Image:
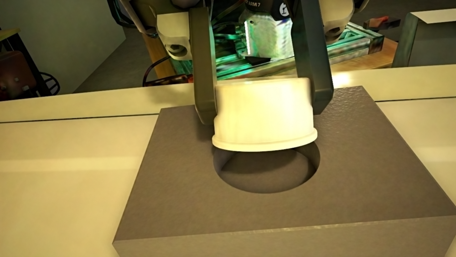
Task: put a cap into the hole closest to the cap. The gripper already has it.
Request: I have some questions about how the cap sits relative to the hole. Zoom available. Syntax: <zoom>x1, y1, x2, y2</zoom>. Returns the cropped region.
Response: <zoom>150, 30, 360, 240</zoom>
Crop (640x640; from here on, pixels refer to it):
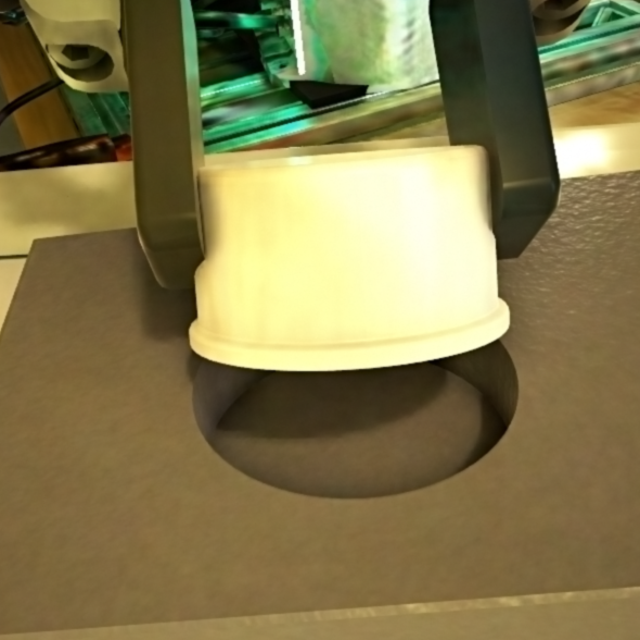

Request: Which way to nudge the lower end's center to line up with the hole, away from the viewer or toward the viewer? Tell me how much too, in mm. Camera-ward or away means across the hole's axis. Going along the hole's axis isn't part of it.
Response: 0 mm

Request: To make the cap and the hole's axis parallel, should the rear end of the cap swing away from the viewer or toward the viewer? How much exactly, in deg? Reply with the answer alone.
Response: 25° toward

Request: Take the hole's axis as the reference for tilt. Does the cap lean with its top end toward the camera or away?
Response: away

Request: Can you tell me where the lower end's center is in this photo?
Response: (345,329)

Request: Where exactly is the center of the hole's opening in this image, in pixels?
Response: (350,379)

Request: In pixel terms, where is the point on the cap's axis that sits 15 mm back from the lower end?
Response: (336,204)

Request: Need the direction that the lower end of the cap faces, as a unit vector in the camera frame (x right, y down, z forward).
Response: [0.09, 0.98, 0.19]

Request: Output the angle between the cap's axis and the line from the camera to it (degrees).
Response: 77

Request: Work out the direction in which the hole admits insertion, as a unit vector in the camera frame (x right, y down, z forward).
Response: [0.13, 0.80, 0.58]

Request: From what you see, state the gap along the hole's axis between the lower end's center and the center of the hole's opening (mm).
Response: 8

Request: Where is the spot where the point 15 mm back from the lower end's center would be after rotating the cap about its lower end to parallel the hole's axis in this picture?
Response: (337,222)

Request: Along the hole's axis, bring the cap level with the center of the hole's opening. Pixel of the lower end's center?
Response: (350,381)

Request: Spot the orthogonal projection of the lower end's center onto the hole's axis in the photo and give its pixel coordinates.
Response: (346,327)
